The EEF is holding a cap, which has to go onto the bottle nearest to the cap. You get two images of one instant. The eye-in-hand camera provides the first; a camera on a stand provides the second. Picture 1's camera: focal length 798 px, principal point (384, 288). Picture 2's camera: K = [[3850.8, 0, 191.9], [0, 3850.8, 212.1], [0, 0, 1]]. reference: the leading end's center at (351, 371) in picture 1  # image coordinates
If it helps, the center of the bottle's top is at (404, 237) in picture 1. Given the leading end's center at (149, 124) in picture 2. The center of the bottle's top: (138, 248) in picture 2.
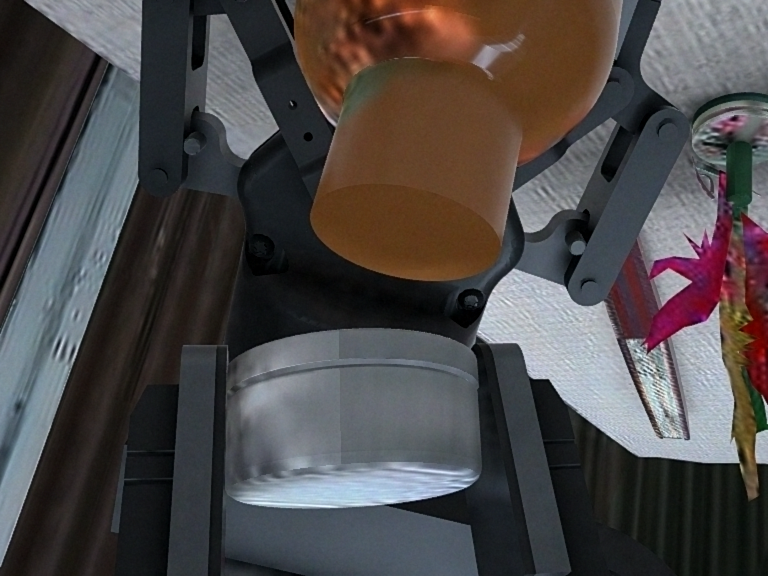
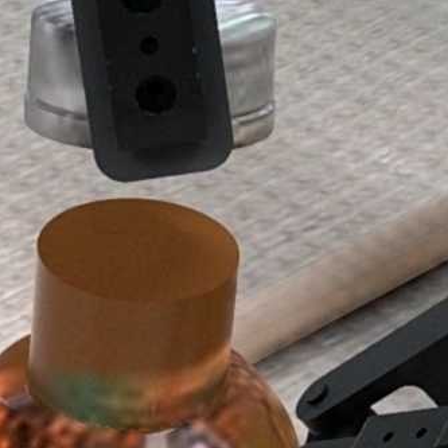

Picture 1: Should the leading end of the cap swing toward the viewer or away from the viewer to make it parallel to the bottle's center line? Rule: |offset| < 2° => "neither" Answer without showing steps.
neither

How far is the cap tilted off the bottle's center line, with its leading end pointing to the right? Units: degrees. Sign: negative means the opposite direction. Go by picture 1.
-14.8

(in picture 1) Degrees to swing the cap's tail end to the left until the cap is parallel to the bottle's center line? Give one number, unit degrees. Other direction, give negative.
14.8
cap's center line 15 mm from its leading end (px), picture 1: (356, 463)
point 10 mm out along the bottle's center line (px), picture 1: (393, 288)
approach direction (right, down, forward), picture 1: [0.19, -0.89, 0.40]
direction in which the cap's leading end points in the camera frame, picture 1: [-0.07, -0.92, 0.39]
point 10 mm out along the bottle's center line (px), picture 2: (141, 197)
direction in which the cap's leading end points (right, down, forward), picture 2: [-0.04, 0.96, 0.27]
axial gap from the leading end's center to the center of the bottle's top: 26.1 mm
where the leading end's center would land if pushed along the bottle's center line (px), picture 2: (140, 261)
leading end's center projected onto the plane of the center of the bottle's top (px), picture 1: (381, 232)

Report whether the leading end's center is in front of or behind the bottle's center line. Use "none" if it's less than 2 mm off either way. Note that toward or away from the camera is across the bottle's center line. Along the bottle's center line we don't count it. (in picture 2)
in front

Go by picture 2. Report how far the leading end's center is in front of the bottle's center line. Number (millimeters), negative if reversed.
4.0
